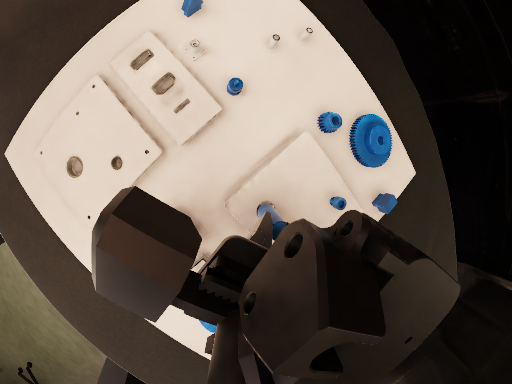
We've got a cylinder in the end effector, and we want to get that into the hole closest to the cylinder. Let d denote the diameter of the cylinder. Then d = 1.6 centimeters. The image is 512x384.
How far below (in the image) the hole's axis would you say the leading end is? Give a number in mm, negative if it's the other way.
+1
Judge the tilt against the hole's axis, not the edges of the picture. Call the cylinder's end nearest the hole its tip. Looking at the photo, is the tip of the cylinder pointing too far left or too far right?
It's pointing too far right.
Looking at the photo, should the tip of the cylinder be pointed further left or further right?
It should be pointed further left.
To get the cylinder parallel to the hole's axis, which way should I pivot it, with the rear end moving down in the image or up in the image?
Up
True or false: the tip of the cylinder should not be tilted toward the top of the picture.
True
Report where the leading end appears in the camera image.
(265, 211)
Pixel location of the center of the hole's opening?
(265, 210)
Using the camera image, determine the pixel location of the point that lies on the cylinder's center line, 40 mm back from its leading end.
(276, 227)
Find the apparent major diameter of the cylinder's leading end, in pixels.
17 px
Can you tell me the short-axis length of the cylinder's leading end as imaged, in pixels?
16 px
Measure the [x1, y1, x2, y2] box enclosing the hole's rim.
[256, 201, 274, 219]
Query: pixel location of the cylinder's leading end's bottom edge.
(265, 220)
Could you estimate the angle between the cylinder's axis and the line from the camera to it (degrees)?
21°
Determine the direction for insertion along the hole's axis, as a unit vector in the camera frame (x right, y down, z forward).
[-0.21, -0.15, 0.97]
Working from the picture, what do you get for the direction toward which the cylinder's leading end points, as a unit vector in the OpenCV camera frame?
[-0.16, -0.21, 0.96]
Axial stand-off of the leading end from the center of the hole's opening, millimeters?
Unclear at this size: roughly 0 to 10 mm. A closer look would help.
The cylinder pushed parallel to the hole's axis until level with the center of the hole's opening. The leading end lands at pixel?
(265, 211)
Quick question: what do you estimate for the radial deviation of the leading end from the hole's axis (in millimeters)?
1 mm
